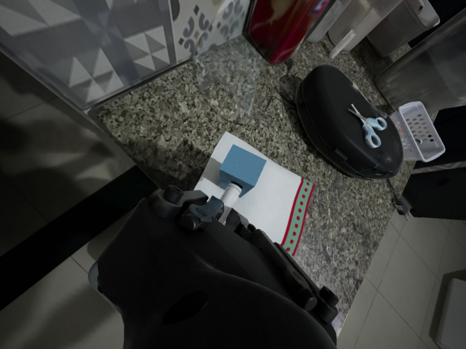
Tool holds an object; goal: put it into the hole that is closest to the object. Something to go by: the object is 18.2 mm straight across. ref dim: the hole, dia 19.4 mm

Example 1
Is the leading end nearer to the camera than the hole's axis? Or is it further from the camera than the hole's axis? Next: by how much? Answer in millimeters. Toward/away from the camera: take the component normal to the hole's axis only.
Unclear from this view: somewhere between 5 mm nearer and 17 mm further. I'd look again from closer, or from another side.

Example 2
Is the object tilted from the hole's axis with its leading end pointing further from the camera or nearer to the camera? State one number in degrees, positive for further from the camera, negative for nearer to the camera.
10

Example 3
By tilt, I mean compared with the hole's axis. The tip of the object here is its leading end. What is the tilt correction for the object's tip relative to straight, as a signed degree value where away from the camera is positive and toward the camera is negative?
-10°

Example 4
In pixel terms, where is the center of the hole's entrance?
[235, 184]

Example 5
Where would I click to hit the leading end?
[235, 187]

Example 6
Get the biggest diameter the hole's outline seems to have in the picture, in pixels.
16

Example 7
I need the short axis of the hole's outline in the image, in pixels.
4

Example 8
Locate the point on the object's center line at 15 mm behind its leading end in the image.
[229, 197]

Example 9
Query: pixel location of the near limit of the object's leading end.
[236, 184]

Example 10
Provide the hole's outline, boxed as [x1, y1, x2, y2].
[228, 180, 243, 188]

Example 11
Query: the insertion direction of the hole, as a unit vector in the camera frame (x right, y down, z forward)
[0.44, -0.85, 0.29]

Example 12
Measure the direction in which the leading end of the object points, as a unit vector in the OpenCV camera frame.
[0.46, -0.76, 0.45]

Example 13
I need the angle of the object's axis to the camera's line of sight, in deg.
67

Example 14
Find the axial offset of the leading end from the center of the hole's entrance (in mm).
3

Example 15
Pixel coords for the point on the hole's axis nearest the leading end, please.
[234, 186]
